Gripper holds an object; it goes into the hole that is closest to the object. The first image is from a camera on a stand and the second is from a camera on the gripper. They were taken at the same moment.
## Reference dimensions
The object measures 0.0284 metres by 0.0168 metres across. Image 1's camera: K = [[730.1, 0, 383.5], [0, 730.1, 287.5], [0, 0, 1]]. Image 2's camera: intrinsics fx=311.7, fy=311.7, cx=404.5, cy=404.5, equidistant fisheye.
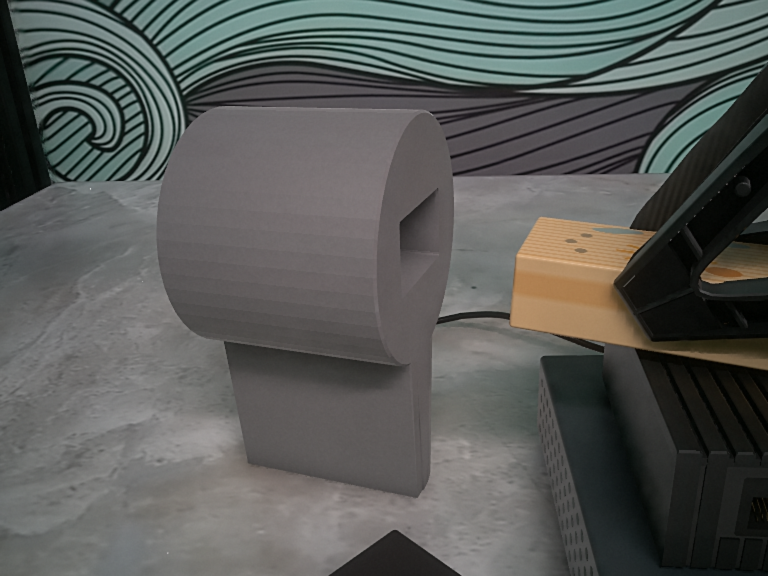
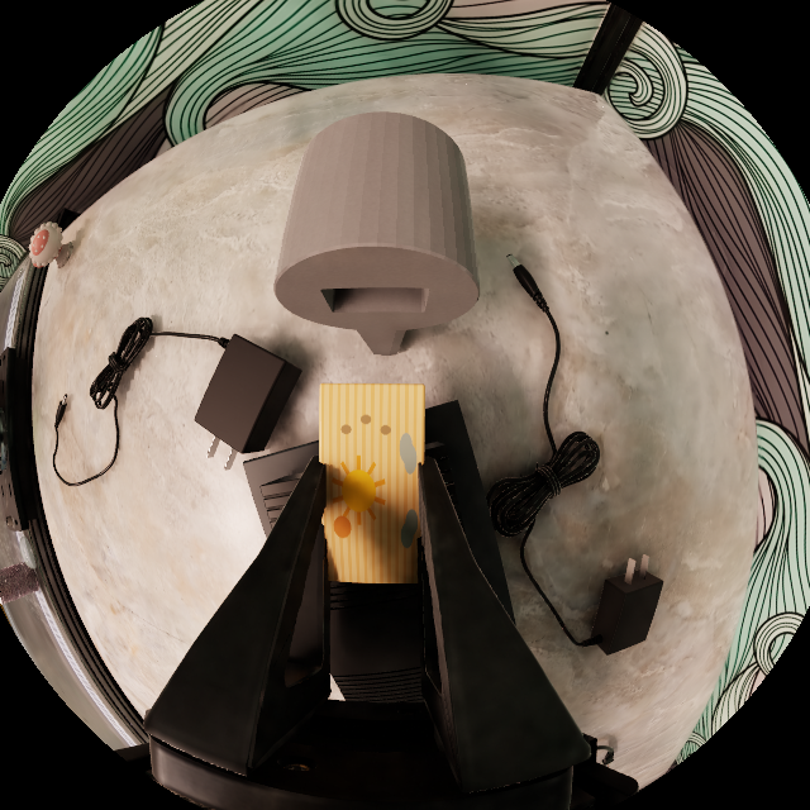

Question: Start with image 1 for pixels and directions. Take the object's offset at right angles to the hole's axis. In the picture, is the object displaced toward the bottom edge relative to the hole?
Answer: Yes
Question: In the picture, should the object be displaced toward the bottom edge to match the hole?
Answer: No
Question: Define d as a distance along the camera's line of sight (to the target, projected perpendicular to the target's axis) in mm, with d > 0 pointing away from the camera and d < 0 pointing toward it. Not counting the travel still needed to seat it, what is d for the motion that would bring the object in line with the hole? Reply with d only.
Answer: -1.2
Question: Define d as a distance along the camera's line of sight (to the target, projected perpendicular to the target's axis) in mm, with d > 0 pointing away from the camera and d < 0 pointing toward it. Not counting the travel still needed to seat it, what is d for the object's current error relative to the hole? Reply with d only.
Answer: 1.2
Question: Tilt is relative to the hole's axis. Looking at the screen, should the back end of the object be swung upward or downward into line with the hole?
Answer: upward
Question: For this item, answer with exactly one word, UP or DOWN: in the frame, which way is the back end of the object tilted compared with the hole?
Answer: DOWN
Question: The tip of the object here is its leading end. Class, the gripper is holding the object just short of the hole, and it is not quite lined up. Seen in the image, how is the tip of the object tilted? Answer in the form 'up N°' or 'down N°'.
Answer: up 3°
